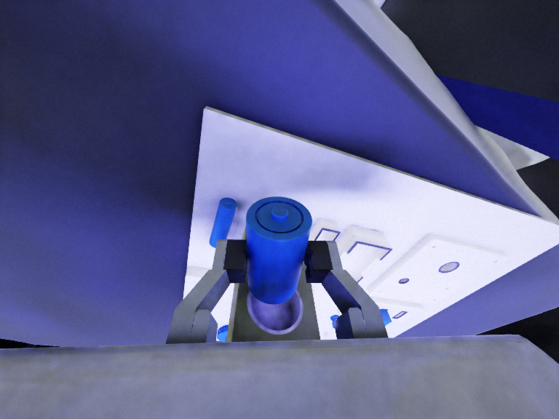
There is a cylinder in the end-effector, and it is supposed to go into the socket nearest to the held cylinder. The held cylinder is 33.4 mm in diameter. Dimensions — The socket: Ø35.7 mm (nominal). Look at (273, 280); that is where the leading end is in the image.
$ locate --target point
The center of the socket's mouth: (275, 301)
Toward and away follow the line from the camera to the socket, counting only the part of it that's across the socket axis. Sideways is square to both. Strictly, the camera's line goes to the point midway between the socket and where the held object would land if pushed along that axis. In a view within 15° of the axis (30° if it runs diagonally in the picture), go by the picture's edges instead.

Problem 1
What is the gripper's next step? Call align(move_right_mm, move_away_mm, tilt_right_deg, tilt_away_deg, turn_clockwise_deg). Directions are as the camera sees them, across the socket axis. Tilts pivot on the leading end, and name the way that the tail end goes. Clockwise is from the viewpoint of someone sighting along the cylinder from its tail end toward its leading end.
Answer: align(8.4, -5.0, 11, 6, 0)

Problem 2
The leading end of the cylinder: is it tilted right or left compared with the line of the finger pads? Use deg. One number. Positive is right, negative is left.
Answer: 0
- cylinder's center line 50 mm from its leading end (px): (278, 226)
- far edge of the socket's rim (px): (286, 282)
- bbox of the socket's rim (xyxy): [250, 278, 300, 330]
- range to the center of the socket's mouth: 15.5 cm
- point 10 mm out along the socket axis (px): (280, 294)
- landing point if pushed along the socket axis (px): (268, 289)
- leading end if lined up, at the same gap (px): (280, 293)
